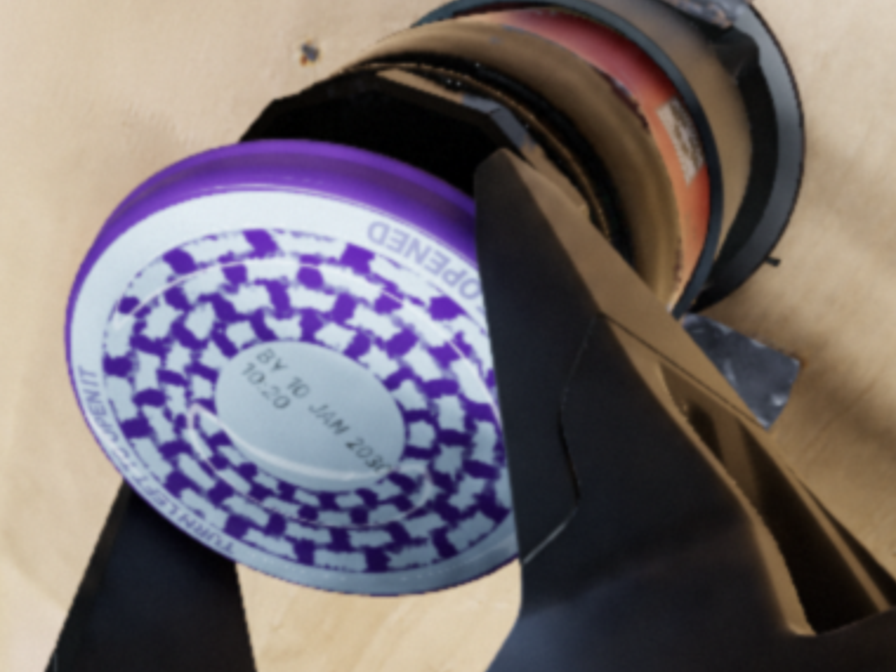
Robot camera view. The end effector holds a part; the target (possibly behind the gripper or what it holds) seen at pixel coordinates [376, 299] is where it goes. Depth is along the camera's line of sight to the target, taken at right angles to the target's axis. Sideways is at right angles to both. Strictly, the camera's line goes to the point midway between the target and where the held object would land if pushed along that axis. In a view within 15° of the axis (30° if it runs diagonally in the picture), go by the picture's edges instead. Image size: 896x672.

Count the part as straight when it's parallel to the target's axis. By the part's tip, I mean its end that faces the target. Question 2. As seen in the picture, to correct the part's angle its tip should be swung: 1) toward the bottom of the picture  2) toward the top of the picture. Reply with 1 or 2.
1

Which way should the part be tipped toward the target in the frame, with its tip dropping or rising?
dropping

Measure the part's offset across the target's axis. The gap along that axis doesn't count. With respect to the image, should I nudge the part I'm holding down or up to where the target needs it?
up

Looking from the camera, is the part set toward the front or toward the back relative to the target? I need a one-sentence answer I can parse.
It is set toward the back.

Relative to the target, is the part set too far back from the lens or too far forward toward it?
Too far back from the lens, 5 mm.

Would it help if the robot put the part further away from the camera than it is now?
No
